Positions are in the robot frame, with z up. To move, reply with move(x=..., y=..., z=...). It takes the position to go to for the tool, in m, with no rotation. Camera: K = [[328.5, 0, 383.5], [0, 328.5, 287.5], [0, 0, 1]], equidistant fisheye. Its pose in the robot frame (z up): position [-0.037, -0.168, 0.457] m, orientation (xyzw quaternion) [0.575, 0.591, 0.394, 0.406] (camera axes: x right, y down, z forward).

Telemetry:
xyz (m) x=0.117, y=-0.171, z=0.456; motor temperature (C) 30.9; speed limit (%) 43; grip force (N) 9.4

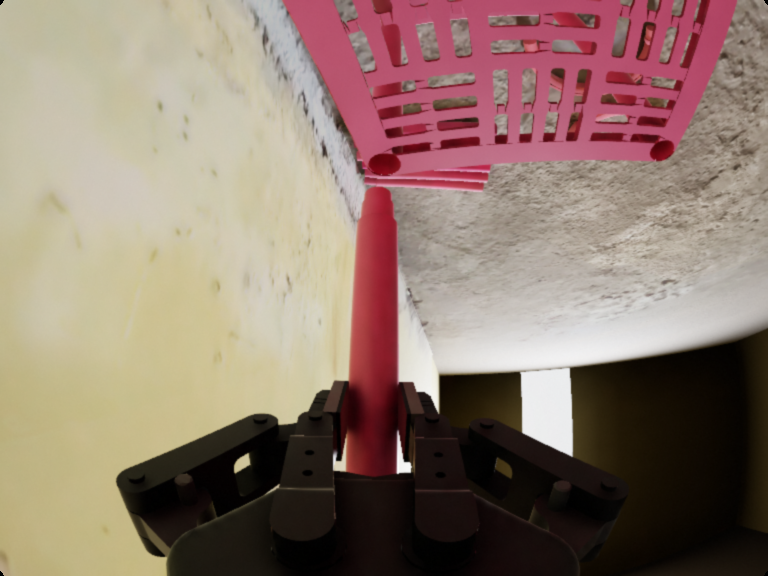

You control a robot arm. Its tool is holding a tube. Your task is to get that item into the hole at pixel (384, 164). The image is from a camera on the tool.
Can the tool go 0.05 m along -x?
move(x=0.067, y=-0.171, z=0.456)
